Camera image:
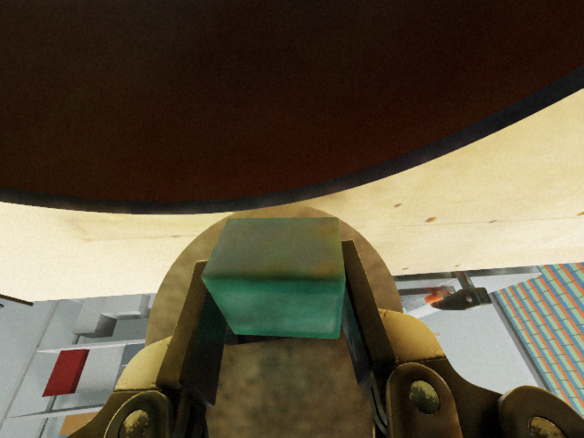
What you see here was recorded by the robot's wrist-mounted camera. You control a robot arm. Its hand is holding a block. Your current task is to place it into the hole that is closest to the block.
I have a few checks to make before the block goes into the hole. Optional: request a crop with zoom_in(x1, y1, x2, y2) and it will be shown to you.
zoom_in(160, 158, 440, 438)
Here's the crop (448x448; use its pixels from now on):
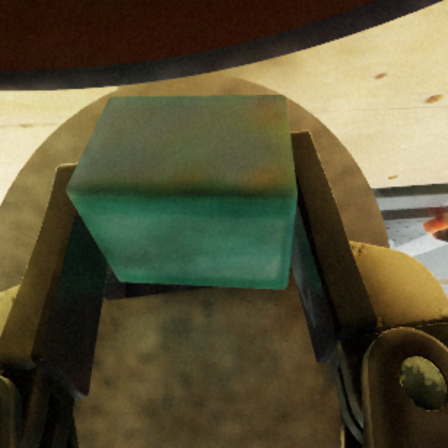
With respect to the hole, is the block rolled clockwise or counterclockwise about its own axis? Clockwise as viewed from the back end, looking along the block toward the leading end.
clockwise
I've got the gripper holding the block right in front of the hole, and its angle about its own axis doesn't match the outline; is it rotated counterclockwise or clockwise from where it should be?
It's rotated 9.8° clockwise from where it should be.
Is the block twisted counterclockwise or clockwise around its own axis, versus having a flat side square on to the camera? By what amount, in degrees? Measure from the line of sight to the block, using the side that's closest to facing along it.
14.5° clockwise
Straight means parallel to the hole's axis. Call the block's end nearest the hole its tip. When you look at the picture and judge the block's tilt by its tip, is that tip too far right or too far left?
The tip is too far right.
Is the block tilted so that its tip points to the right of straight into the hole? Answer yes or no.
yes
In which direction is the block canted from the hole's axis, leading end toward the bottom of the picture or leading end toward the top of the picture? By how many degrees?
16.7° down
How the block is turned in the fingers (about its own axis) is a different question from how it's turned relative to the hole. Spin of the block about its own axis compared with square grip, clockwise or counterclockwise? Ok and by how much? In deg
8.7° clockwise
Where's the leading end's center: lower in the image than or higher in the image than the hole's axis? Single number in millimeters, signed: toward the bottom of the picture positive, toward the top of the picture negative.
+3.3
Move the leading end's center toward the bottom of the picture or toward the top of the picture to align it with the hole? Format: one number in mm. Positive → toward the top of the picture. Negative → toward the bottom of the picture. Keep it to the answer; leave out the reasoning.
+3.3
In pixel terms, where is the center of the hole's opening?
[182, 232]
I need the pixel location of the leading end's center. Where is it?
[205, 235]
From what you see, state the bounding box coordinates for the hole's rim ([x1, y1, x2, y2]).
[103, 174, 267, 301]
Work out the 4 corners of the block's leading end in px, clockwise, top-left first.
[142, 192], [280, 194], [288, 292], [117, 283]
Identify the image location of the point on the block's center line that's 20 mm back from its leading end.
[197, 189]
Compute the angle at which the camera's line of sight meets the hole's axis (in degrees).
14.6
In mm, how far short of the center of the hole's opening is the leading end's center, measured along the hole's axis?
Can't tell exactly from nearly end-on: about 1 to 13 mm. A look from the side would settle it.
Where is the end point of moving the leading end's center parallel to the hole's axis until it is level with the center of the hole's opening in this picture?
[208, 244]
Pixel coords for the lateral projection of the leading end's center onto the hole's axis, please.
[177, 222]
